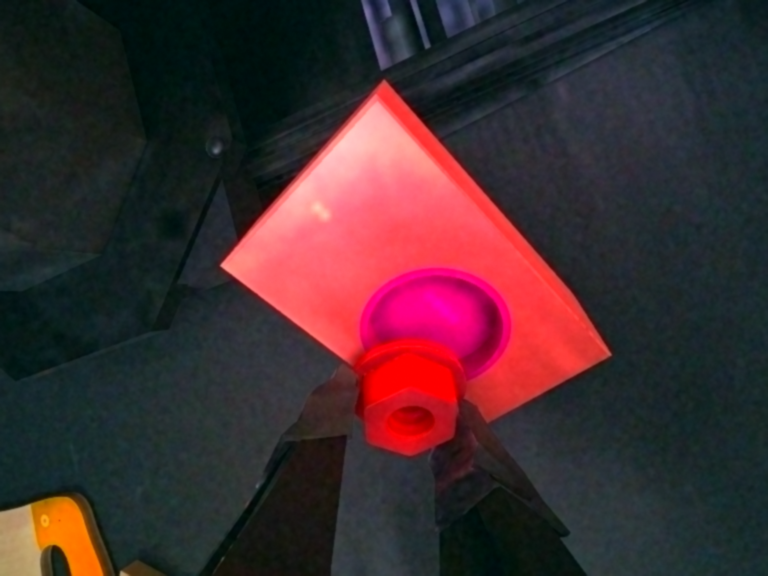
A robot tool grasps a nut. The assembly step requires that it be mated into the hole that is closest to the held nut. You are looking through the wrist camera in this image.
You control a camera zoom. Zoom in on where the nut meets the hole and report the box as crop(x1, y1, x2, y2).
crop(240, 170, 600, 530)
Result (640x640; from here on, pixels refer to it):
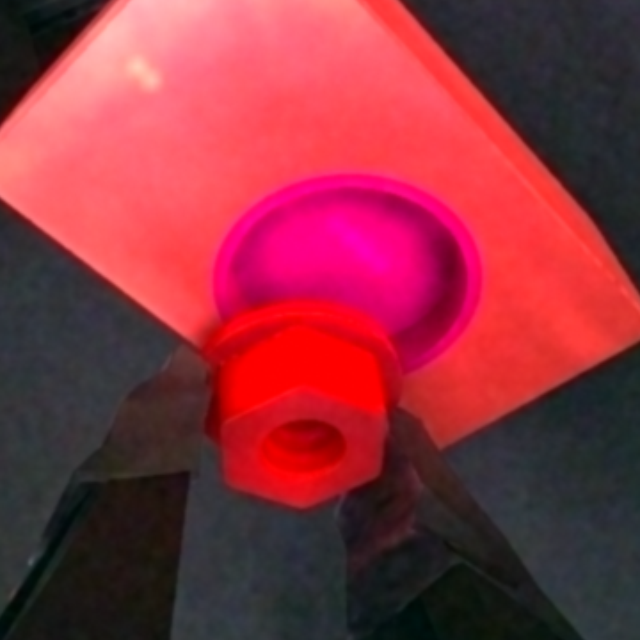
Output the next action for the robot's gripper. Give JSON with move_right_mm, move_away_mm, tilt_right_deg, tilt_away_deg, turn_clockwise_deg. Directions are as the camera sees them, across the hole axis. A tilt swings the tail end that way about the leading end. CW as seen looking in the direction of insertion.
{"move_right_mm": 8.6, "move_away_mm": -14.1, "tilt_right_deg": -6, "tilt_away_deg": 0, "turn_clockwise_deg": 0}
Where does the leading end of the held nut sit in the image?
[294, 383]
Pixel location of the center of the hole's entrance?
[345, 290]
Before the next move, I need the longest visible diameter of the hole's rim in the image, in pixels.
241 px
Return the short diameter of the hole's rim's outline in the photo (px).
189 px
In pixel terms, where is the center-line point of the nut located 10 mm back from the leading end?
[301, 431]
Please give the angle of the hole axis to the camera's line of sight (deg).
38°
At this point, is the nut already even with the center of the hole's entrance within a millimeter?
No
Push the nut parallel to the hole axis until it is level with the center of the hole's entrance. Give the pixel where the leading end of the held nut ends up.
[295, 356]
